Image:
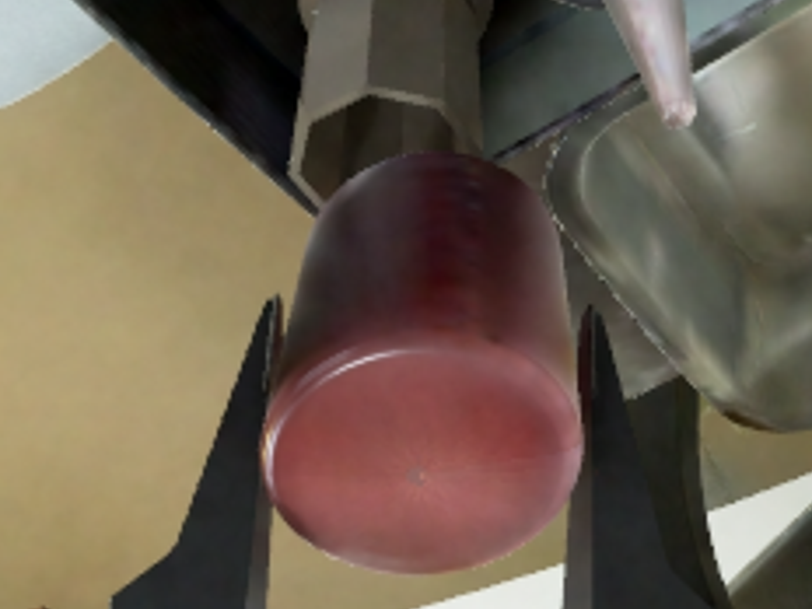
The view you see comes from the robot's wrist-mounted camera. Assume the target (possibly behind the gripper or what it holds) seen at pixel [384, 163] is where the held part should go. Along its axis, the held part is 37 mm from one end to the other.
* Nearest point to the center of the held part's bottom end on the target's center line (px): (378, 276)
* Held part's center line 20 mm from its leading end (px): (431, 366)
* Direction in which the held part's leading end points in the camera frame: [0.06, -0.41, 0.91]
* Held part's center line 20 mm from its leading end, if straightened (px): (430, 397)

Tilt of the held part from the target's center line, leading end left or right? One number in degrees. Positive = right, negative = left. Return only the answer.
0

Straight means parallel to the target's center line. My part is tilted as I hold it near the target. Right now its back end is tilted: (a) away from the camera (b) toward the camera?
b

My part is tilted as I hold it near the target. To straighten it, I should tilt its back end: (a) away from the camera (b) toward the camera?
a

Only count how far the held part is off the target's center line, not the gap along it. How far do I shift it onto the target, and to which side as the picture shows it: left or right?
6.5 mm to the left

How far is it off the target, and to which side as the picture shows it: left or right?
6.5 mm to the right
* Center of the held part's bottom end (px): (432, 266)
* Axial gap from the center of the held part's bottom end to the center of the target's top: 21.1 mm
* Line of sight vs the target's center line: 41°
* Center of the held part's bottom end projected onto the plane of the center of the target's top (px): (433, 153)

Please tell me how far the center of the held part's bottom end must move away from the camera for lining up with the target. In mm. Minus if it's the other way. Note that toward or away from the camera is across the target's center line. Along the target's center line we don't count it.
+2.0

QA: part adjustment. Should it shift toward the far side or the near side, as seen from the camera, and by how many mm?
Far side, 2.0 mm
